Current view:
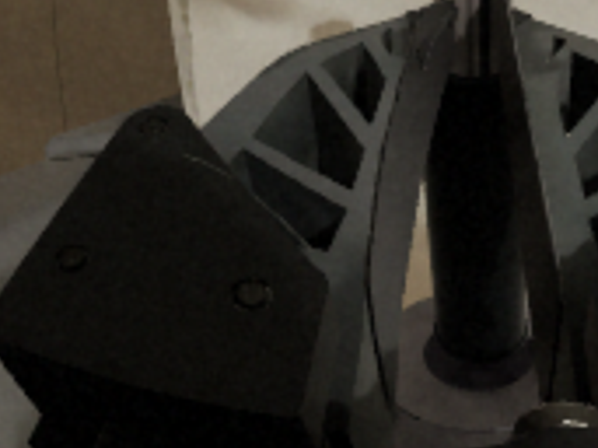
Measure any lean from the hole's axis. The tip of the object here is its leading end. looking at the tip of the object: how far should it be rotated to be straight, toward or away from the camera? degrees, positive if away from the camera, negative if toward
-7°
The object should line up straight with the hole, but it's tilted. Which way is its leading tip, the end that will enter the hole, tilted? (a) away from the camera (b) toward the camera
a
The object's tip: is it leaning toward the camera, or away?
away
